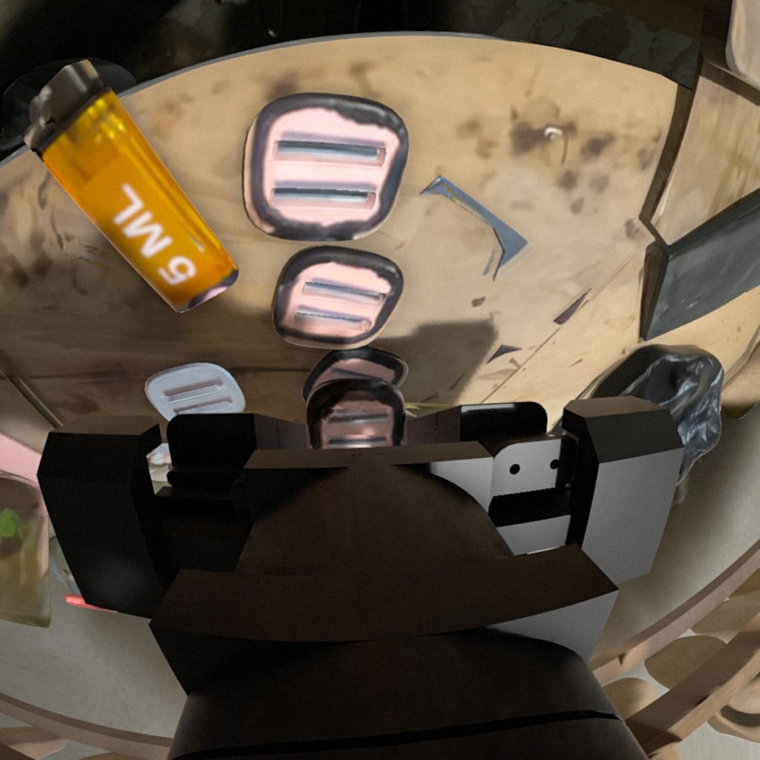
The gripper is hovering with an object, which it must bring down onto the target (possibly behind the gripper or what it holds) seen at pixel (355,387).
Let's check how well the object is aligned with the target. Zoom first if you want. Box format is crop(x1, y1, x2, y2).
crop(260, 320, 440, 500)
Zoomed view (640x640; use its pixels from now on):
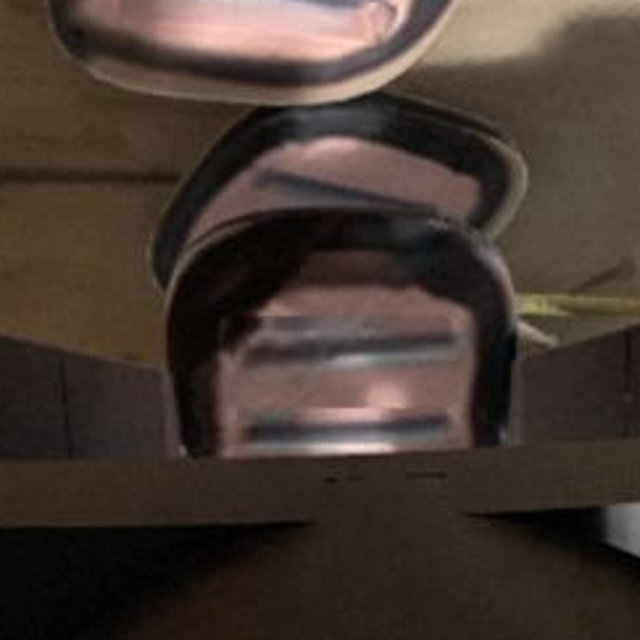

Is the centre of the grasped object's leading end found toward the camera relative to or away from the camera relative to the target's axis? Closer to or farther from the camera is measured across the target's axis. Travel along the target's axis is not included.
away

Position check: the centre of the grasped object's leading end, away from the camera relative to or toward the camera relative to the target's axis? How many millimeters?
away, 8.4 mm

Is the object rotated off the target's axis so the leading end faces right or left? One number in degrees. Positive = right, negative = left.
7

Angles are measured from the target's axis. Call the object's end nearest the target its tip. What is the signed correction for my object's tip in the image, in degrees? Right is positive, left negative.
-7°

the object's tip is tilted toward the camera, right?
no

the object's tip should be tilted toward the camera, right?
yes

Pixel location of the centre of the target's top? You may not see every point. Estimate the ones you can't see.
(341, 241)

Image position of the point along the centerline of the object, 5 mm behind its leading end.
(341, 374)

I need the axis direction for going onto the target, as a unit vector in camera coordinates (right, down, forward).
[-0.22, -0.79, 0.57]

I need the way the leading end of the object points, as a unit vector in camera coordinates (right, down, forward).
[-0.06, -0.47, 0.88]

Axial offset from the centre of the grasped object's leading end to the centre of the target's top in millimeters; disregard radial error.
11.4 mm
